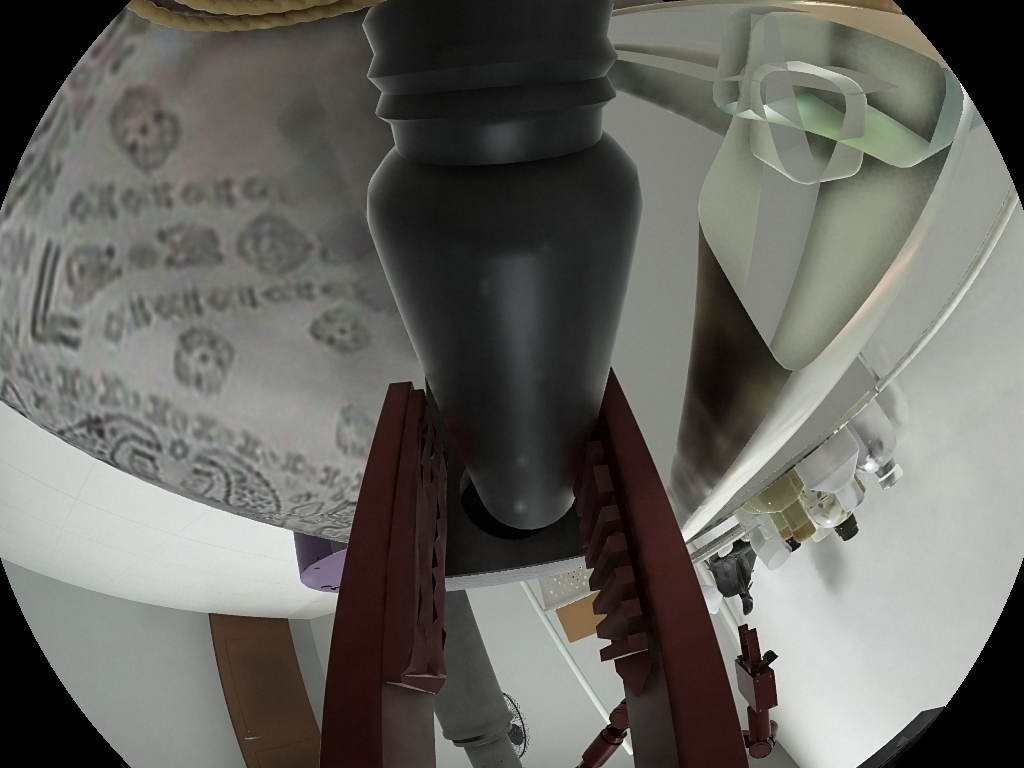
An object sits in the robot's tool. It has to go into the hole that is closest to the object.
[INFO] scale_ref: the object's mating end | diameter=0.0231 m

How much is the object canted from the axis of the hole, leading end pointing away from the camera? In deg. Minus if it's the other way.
7.9
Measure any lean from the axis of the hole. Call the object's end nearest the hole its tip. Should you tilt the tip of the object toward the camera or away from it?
toward
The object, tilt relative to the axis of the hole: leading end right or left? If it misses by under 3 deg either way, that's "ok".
Right
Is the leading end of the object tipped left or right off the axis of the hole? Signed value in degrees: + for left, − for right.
-9.2
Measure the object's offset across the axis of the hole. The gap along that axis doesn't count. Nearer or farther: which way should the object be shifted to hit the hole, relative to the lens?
Nearer
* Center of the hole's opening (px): [510, 490]
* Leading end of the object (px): [528, 483]
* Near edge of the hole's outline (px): [492, 535]
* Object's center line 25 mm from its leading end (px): [524, 434]
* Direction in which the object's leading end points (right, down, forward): [0.06, 0.57, 0.82]
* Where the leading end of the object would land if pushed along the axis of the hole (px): [525, 490]
